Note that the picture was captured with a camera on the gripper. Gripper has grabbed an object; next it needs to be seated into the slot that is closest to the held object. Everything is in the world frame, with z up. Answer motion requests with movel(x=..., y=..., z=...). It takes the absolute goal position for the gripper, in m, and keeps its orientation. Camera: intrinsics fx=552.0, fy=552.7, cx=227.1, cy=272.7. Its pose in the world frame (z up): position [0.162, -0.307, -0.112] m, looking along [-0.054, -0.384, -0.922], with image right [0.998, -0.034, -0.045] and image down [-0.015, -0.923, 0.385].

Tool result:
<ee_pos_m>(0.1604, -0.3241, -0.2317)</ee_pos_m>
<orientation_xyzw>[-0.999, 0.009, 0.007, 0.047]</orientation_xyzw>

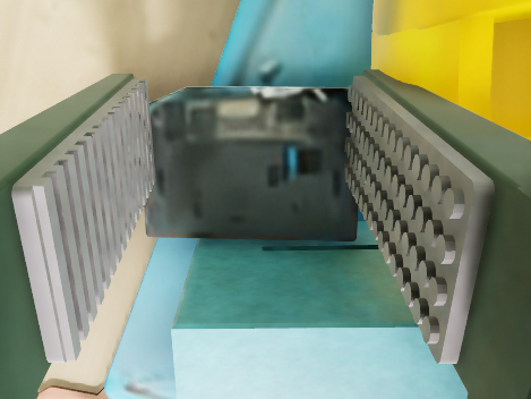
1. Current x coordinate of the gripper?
0.1604 m

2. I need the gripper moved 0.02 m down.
movel(x=0.1604, y=-0.3241, z=-0.2517)

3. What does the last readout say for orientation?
[-0.999, 0.009, 0.007, 0.047]
